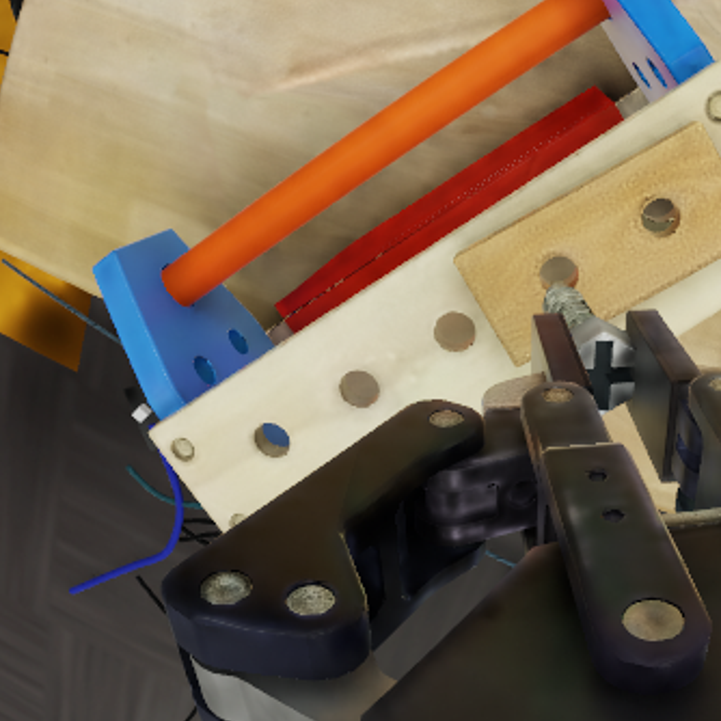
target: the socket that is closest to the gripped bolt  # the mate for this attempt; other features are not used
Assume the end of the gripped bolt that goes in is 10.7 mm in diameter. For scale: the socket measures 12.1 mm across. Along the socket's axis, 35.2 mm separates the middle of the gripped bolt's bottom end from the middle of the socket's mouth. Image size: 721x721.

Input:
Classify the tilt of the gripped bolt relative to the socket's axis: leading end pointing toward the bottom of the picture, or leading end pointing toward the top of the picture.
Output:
Up
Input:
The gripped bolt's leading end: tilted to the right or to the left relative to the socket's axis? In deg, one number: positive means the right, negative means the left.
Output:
-9
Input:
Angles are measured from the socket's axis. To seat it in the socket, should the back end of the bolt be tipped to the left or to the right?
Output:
left
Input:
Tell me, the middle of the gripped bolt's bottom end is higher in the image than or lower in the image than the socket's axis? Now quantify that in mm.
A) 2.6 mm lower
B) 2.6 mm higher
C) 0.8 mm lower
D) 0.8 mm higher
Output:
B
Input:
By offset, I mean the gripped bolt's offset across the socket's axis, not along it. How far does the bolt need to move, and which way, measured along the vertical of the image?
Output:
2.6 mm toward the bottom
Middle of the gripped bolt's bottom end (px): x=557, y=295
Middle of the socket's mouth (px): x=559, y=275
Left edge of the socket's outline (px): x=539, y=274
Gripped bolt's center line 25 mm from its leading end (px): x=577, y=329
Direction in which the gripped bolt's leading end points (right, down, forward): [-0.08, -0.24, 0.97]
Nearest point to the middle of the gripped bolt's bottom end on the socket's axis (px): x=563, y=304
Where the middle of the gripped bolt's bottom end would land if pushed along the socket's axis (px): x=554, y=267
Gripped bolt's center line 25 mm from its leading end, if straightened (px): x=561, y=321
